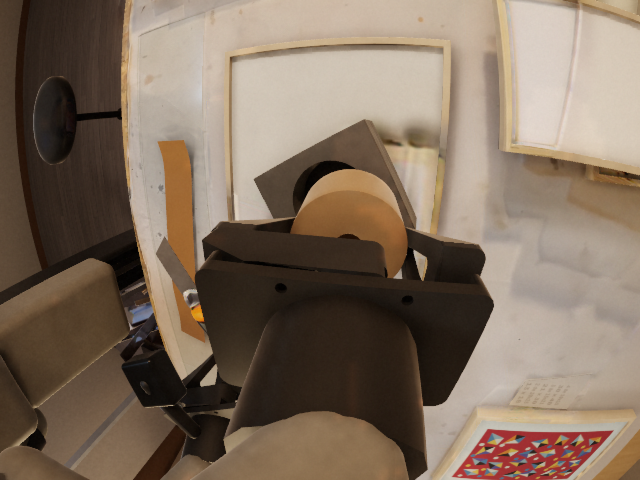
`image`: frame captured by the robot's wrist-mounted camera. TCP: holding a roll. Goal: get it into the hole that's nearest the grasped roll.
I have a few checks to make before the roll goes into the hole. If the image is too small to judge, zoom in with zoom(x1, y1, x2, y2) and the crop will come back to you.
zoom(280, 120, 500, 340)
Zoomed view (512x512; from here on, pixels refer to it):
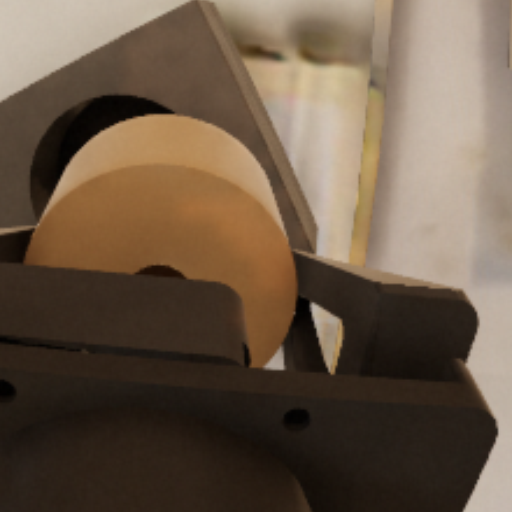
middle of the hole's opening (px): (120, 193)
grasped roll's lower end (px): (164, 223)
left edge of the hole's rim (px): (29, 186)
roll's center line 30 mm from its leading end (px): (161, 265)
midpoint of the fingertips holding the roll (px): (161, 259)
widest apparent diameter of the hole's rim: 196 px
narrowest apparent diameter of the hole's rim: 183 px
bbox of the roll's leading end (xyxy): [54, 114, 276, 320]
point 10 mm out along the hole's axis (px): (112, 199)
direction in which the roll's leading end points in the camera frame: [0.12, -0.45, 0.89]
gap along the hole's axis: 30.4 mm
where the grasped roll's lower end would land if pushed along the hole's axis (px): (183, 200)
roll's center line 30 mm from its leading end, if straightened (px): (139, 252)
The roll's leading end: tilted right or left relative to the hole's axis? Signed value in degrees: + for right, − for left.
-11
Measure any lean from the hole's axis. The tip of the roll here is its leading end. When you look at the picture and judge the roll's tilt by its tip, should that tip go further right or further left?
The tip should go further right.
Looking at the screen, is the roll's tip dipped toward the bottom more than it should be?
No
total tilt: 13 degrees
